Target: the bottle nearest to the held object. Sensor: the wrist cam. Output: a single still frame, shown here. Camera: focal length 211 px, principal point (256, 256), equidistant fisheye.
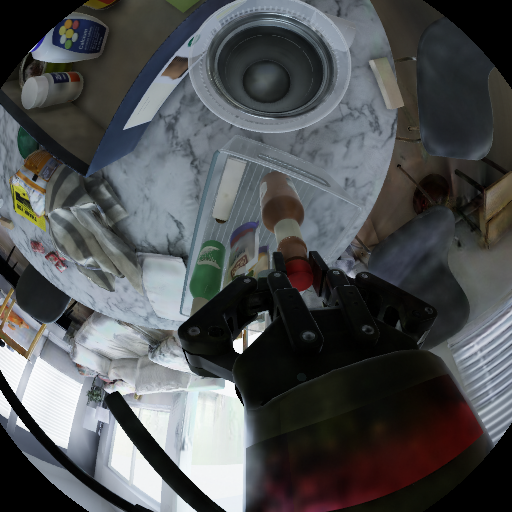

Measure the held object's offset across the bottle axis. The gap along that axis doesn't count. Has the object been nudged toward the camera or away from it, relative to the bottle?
Away from it
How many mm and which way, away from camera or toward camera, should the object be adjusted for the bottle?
2 mm toward the camera.
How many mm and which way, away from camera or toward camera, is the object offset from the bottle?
2 mm away from the camera.
